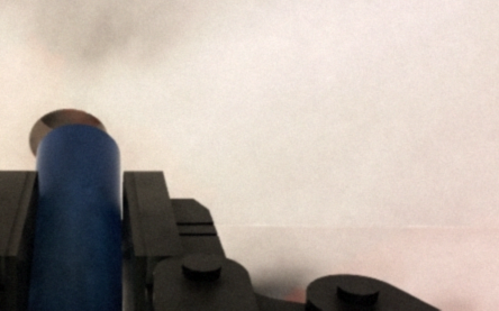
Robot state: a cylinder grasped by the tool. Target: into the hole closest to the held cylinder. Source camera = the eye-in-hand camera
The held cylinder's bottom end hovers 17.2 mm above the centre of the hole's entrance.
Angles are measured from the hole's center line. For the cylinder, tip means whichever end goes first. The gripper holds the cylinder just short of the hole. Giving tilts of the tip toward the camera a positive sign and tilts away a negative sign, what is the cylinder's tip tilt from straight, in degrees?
+3°

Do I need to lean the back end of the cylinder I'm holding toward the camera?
Yes.

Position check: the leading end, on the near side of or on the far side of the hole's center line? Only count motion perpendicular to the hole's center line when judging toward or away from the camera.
near side

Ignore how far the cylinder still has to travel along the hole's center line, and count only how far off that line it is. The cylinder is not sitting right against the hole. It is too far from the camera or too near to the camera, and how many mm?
Too near to the camera, by 11 mm.
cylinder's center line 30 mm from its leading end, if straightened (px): (73, 271)
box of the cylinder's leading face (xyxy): [37, 122, 120, 184]
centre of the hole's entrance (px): (69, 141)
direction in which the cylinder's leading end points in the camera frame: [-0.01, -0.58, 0.82]
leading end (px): (78, 154)
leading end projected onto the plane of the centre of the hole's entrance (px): (81, 101)
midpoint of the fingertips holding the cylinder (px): (79, 240)
